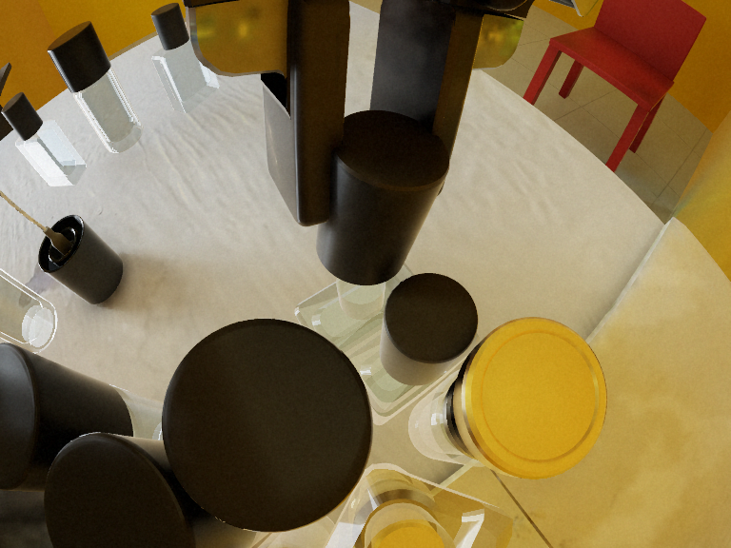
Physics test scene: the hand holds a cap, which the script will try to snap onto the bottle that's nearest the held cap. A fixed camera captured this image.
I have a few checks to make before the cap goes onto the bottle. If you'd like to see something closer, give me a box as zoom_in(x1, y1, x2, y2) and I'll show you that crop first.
zoom_in(250, 120, 490, 360)
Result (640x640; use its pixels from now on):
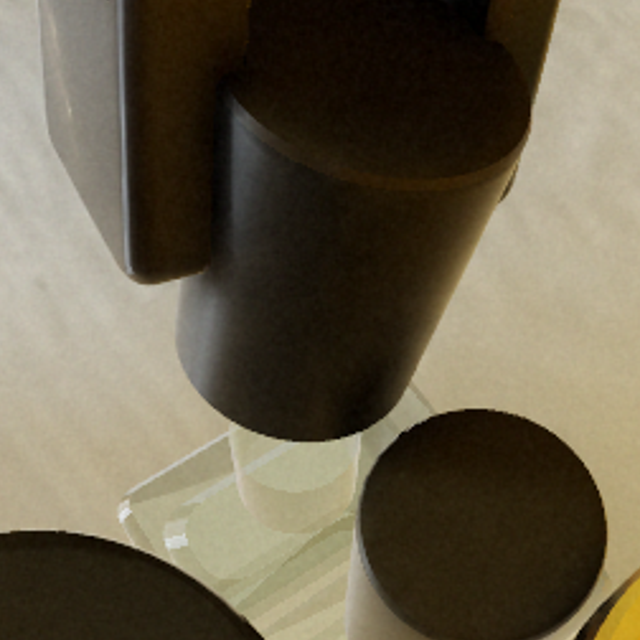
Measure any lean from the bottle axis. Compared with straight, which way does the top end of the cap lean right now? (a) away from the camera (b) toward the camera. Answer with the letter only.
a
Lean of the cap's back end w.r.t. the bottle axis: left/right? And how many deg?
10.6 degrees right
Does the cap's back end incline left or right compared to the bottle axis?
Right
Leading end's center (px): (296, 335)
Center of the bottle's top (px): (295, 430)
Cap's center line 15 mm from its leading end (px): (334, 206)
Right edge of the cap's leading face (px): (414, 345)
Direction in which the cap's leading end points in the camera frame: [-0.18, 0.51, 0.84]
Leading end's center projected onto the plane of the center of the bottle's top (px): (298, 430)
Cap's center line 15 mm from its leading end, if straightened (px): (293, 216)
